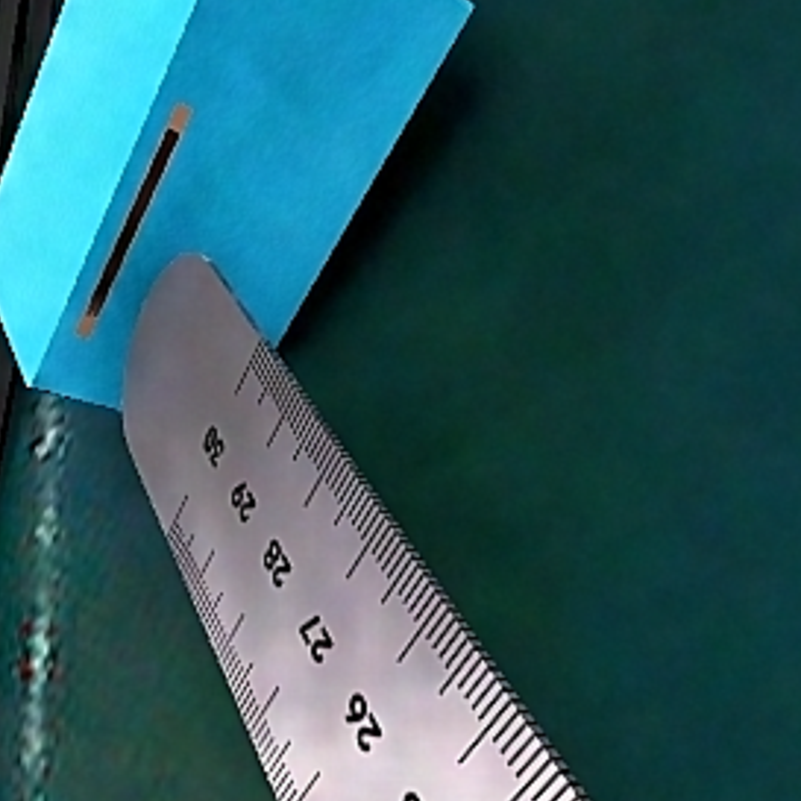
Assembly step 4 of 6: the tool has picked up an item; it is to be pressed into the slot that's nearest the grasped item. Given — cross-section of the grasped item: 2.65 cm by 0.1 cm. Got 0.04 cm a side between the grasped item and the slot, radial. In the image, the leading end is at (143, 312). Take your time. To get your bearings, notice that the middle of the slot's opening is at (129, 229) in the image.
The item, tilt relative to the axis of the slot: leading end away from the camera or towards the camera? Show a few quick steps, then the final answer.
If it were straight, the item would be seen about 34° from end-on
It's seen about 29° from end-on
Its rear end leans 34 - 29 = 5° towards the camera, so its leading end points away from the camera
Answer: away
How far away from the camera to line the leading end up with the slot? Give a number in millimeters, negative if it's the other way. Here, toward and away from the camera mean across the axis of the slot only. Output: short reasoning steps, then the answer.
Leading end at (143, 312), slot at (129, 229)
Gap along the axis ≈ 8.1 mm
Pushed straight in, it lands at (125, 281)
Its miss has a component of 43.3 px away from the camera
Scale that way ≈ 7.05 px/mm
Offset = 43.3 / 7.05 = 6.1 mm
Answer: -6.1
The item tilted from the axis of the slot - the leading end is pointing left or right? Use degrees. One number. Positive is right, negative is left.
+1
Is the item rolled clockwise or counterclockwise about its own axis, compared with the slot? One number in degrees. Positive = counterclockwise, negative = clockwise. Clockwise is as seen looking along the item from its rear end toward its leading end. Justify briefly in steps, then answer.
Across its leading end, its midline runs from (128, 350) to (158, 272)
Matched to the slot, that would run from (125, 350) to (160, 273)
So it's rolled about 3° counterclockwise
Answer: +3
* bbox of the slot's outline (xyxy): [84, 127, 180, 319]
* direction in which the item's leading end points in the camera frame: [-0.40, -0.67, 0.62]
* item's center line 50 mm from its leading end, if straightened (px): (290, 572)
